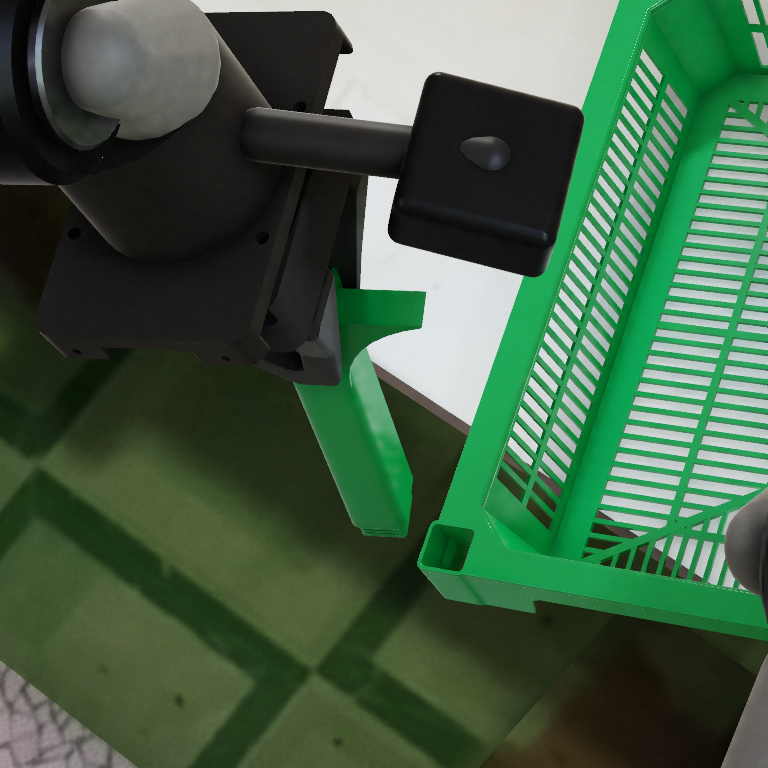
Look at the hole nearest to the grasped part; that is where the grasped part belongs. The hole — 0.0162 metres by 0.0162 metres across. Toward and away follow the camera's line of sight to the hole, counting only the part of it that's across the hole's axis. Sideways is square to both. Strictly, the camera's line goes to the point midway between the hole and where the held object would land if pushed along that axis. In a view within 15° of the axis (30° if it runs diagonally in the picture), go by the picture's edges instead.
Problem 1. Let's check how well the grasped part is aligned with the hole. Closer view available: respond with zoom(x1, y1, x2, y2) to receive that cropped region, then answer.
zoom(260, 410, 500, 650)
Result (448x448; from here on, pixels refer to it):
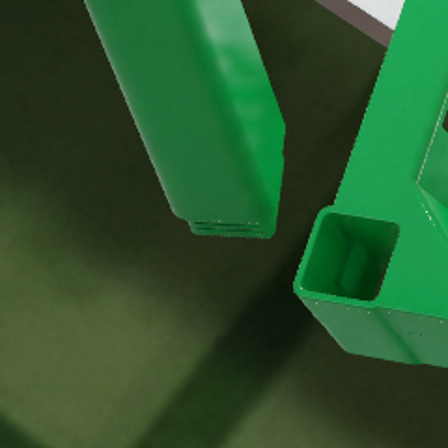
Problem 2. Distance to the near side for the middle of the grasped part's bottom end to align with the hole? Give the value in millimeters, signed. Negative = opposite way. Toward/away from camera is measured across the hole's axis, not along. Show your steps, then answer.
Leading end at (237, 197), hole at (350, 256)
Gap along the axis ≈ 29.2 mm
Pushed straight in, it lands at (293, 264)
Its miss has a component of 30.2 px to the far side
Scale that way ≈ 4.53 px/mm
Offset = 30.2 / 4.53 = 6.7 mm
Answer: 6.7
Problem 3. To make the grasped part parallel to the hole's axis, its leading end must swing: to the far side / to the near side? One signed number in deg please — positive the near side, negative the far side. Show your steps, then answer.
Leading end at (237, 197)
50 mm back along its center line: (192, 82)
If it were straight, that would be at (134, 73)
The difference has a component of 39.8 px to the near side
At about 4.7 px/mm, that's 39.8 / 4.7 = 8.5 mm
Its top leans asin(8.5 / 50) = 10° that way, so its leading end points to the far side
Answer: 10
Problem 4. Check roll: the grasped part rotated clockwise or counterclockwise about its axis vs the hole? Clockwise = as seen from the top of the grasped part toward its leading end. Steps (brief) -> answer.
Across its leading end, its midline runs from (195, 195) to (279, 199)
Matched to the hole, that would run from (197, 187) to (277, 207)
So it's rolled about 12° counterclockwise
Answer: Counterclockwise
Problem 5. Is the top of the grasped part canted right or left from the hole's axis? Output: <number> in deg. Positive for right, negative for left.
8
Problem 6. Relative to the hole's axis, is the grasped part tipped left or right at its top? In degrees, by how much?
8 degrees right
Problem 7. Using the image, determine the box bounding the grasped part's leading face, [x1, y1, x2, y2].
[190, 156, 284, 239]
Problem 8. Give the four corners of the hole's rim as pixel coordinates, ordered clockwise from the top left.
(325, 211), (402, 224), (375, 303), (298, 289)
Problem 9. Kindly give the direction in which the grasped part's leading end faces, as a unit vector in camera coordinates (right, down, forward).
[0.16, 0.44, 0.89]
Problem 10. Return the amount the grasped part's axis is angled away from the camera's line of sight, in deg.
25
